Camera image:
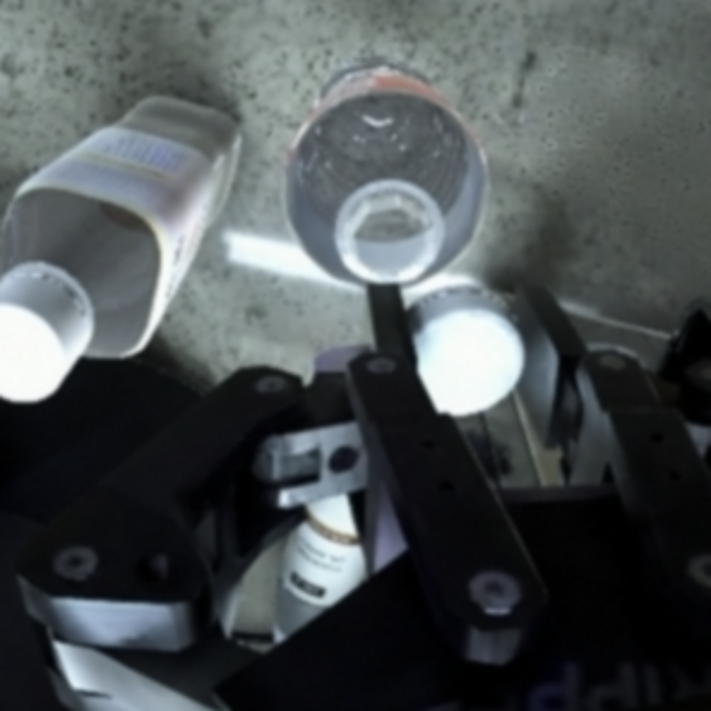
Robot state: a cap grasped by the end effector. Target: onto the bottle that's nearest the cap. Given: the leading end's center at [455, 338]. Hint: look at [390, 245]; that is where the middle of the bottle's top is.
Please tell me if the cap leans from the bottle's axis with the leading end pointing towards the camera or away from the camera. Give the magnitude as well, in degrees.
Towards, 3°

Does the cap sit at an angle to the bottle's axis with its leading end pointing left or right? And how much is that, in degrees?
Left, 3°

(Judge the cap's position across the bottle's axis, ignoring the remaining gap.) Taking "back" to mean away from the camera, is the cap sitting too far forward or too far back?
too far back

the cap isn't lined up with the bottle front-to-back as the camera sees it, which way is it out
back, away from the camera

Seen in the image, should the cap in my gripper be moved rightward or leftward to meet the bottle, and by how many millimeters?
Leftward, 11.0 mm

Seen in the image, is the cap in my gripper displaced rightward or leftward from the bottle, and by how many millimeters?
Rightward, 11.0 mm

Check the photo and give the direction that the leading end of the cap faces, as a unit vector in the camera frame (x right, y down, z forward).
[-0.03, -0.44, 0.90]

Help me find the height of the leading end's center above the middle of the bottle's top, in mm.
28.5 mm

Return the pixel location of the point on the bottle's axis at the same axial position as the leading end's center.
[396, 291]

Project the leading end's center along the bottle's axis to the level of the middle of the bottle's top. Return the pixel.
[442, 287]

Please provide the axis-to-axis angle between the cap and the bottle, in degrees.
4°
